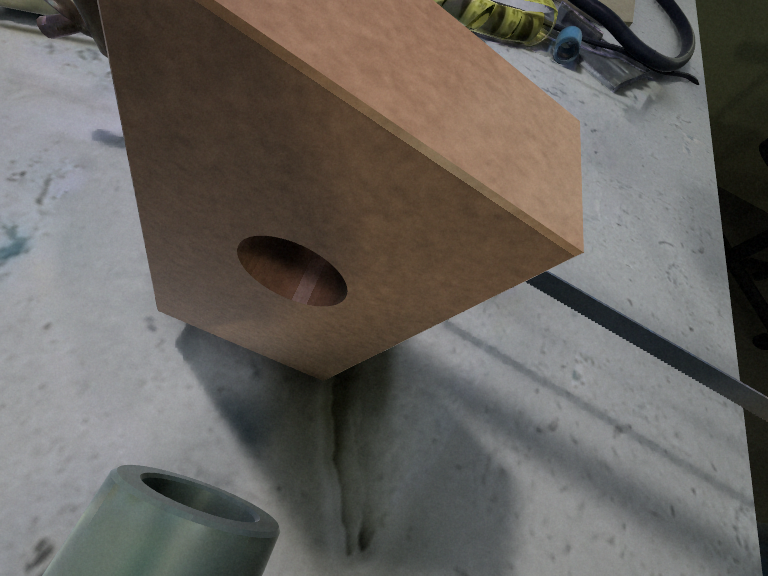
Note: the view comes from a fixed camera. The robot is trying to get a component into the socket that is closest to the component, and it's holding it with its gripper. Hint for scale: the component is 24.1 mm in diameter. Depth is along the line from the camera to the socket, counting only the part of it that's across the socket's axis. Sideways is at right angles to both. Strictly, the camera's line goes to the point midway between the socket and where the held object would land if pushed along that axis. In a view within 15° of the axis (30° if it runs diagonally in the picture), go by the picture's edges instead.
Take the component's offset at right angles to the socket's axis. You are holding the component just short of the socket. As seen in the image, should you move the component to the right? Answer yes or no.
No

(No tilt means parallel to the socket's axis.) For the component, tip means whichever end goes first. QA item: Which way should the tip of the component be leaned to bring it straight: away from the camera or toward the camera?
The tip should be leaned 5.2° away from the camera.

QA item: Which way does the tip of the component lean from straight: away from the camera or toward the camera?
The tip leans 5.2° toward the camera.

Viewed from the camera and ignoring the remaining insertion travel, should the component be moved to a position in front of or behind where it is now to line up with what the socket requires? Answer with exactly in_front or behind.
behind

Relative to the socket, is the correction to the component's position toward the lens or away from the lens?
Away from the lens

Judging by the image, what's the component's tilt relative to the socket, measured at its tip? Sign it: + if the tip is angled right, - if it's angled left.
2.8°
